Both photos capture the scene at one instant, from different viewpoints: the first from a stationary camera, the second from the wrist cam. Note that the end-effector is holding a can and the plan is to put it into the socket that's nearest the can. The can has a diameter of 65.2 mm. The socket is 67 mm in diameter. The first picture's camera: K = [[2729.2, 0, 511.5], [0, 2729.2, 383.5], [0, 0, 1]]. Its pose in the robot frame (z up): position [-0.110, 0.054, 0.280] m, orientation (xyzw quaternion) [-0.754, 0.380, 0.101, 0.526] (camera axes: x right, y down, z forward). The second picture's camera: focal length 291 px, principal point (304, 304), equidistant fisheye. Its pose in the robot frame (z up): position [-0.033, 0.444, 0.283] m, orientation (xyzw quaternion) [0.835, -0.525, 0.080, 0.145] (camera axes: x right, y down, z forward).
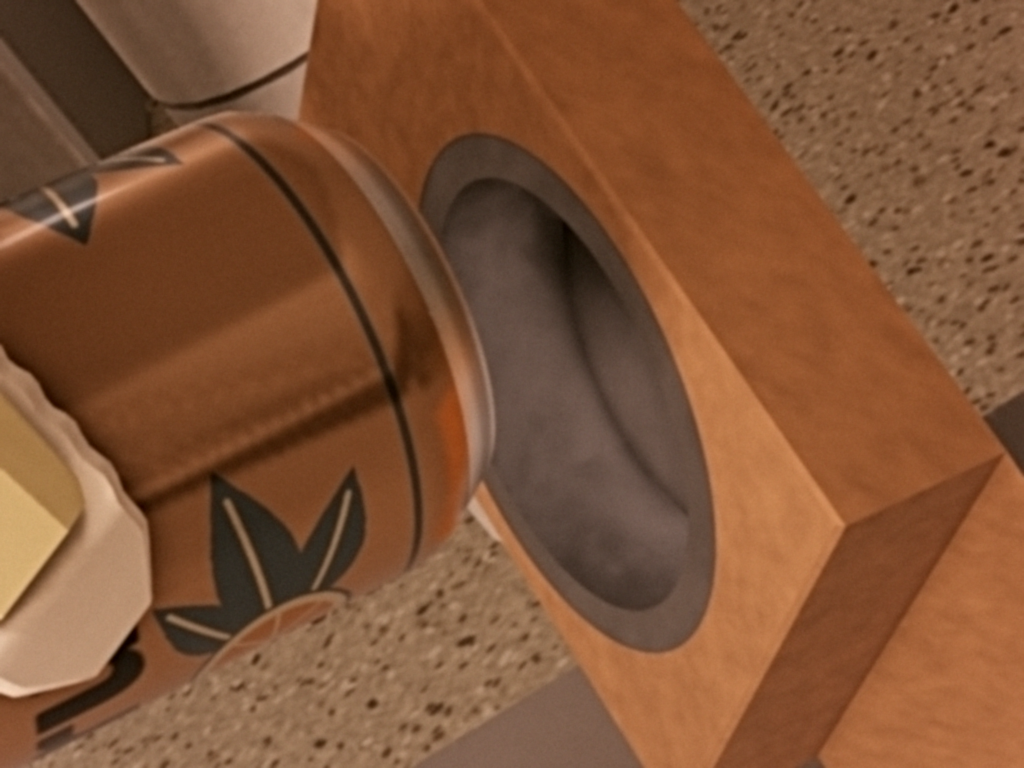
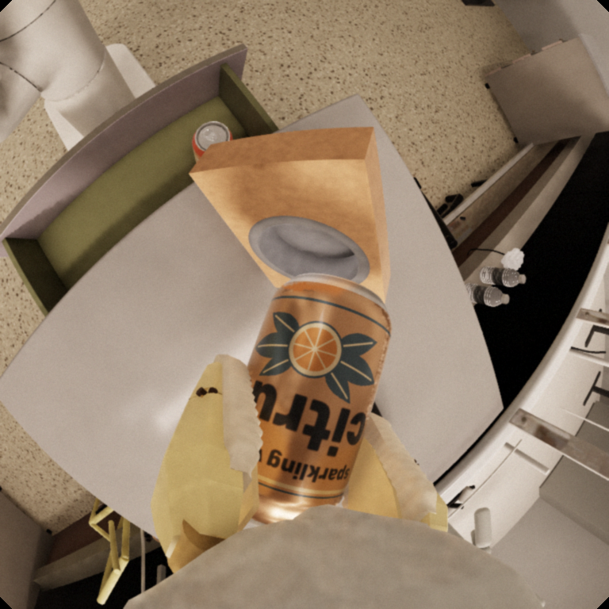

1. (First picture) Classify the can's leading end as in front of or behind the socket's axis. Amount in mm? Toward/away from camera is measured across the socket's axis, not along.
in front, 22.3 mm
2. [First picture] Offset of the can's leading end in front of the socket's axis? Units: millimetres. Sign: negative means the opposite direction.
22.3
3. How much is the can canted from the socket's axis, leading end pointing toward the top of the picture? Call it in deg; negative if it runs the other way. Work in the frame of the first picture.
3.0
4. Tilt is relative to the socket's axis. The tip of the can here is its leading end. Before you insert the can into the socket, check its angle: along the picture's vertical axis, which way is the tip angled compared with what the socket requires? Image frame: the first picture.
Up
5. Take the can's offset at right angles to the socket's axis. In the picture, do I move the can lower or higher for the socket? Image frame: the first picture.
Move it lower in the picture.
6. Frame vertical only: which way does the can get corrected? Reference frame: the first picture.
Toward the bottom
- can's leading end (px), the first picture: (389, 308)
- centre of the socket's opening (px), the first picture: (556, 396)
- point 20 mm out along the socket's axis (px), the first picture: (438, 446)
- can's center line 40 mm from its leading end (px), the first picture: (123, 430)
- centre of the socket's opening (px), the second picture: (307, 257)
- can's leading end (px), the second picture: (337, 296)
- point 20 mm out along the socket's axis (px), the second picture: (297, 284)
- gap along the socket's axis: 27.7 mm
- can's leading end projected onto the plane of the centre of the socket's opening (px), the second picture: (349, 254)
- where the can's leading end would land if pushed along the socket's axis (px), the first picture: (564, 239)
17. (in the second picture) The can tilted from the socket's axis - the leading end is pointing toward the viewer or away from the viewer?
toward
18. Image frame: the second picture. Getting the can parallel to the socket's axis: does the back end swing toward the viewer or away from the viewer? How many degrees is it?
toward, 3.0°
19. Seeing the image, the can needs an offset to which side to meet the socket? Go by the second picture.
The left
